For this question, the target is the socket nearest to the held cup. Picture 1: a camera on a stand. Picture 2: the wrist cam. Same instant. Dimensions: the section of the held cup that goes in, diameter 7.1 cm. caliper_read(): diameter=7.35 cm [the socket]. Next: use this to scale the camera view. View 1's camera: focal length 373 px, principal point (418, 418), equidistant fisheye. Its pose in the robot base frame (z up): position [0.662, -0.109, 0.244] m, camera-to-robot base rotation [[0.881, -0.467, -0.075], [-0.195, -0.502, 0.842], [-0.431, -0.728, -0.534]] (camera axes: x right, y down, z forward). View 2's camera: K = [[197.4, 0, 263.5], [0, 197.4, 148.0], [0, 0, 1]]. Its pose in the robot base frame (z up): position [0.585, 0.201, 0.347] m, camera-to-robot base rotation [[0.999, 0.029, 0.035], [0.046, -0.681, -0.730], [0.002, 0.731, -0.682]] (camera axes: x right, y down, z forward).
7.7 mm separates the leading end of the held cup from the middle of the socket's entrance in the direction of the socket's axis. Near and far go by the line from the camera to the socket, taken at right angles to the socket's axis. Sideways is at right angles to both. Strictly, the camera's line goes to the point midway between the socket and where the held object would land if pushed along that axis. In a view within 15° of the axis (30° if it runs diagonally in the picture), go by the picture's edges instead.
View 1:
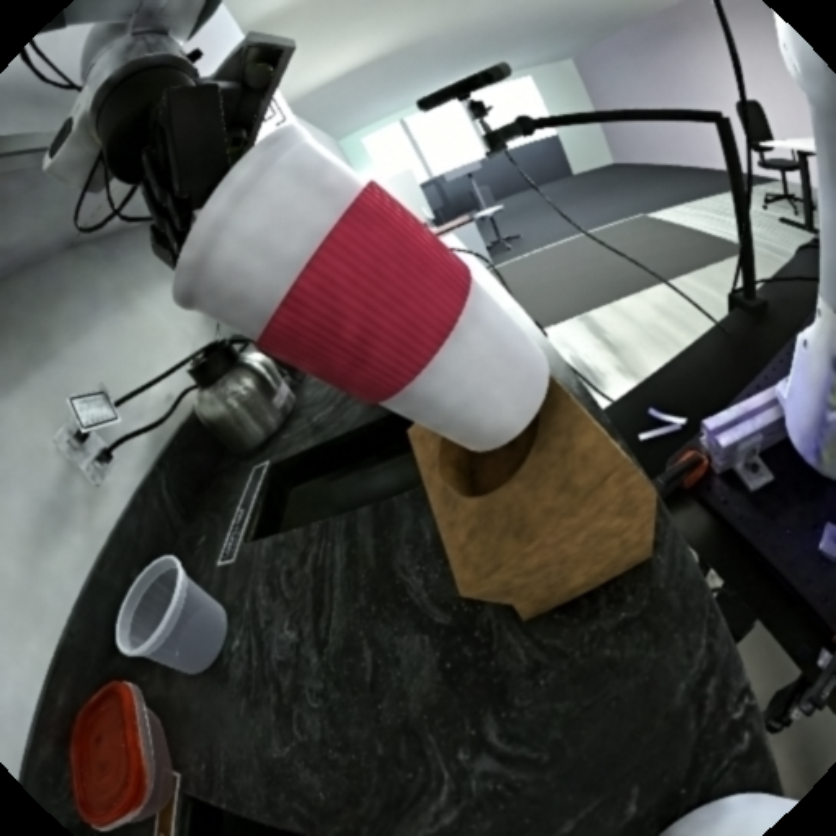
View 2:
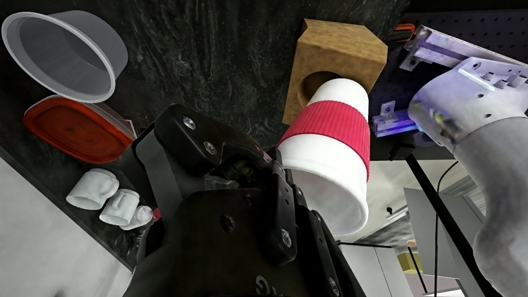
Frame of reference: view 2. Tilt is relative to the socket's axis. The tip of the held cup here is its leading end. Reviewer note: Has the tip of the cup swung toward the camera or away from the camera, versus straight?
The tip has swung 3° away from the camera.

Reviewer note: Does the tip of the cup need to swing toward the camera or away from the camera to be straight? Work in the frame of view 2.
The tip needs to swing 3° toward the camera.

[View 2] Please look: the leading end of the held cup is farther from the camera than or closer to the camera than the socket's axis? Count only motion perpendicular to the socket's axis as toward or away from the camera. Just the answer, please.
closer
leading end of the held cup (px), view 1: (500, 396)
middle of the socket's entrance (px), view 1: (484, 435)
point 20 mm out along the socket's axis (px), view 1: (460, 419)
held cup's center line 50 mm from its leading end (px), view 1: (432, 345)
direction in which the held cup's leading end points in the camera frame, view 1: [0.76, 0.46, 0.46]
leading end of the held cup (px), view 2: (339, 102)
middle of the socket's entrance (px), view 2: (323, 96)
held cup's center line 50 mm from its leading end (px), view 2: (332, 124)
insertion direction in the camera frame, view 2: [0.41, -0.70, 0.59]
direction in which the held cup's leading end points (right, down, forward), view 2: [0.42, -0.66, 0.63]
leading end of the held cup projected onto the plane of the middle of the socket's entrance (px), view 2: (340, 99)
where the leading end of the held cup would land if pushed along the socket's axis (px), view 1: (508, 403)

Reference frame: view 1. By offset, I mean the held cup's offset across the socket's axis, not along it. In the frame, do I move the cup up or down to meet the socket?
down

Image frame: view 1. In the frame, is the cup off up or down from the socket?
up
